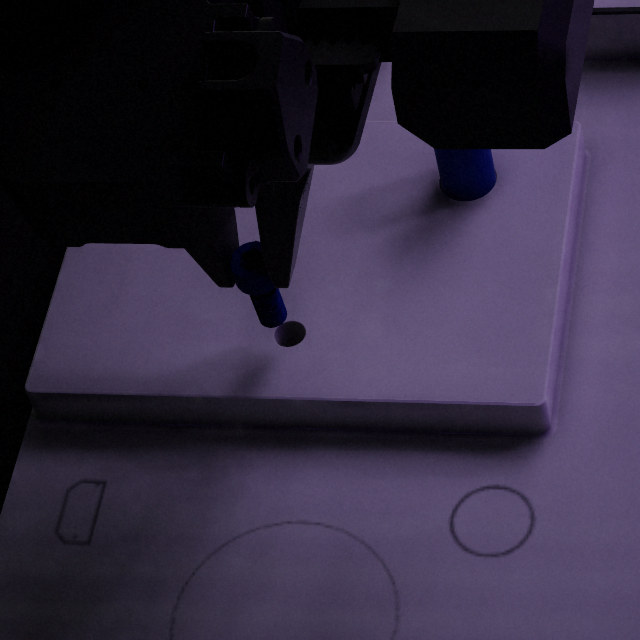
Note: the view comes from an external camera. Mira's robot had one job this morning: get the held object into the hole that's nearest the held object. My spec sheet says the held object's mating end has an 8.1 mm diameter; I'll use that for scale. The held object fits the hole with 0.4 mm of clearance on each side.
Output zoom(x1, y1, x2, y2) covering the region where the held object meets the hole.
zoom(200, 210, 370, 380)
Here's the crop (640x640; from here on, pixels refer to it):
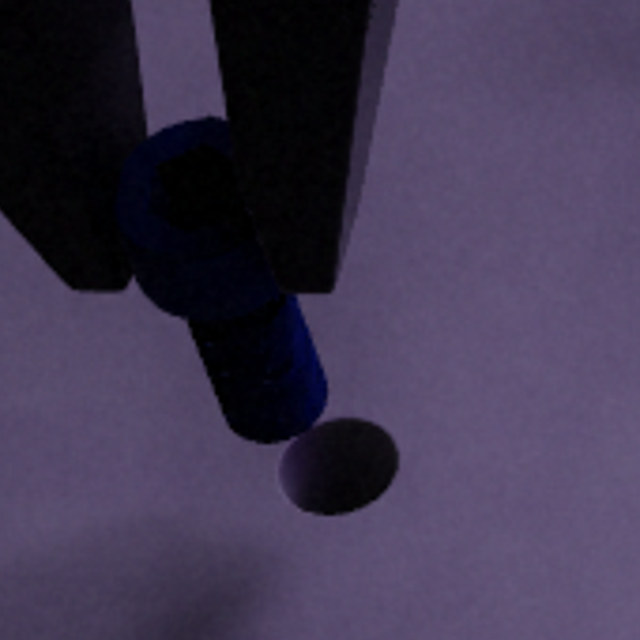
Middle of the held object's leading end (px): [276, 401]
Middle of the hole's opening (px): [337, 466]
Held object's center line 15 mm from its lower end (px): [234, 291]
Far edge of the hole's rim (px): [323, 422]
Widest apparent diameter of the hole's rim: 120 px
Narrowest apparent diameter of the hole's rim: 91 px
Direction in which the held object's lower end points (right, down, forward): [0.19, 0.53, 0.82]
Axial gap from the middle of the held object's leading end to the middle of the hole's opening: 11.1 mm
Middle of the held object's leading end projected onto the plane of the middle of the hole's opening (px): [306, 493]
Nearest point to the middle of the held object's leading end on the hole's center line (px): [308, 374]
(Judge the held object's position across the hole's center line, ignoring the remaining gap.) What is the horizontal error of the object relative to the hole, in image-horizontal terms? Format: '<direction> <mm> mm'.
left 2.9 mm
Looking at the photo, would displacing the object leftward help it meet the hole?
No
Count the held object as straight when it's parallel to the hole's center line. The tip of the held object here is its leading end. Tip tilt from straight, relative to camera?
6° away from the camera.
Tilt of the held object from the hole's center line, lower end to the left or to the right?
Right
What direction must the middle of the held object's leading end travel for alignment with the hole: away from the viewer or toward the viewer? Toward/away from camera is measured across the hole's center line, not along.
Away
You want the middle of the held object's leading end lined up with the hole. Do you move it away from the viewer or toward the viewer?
Away
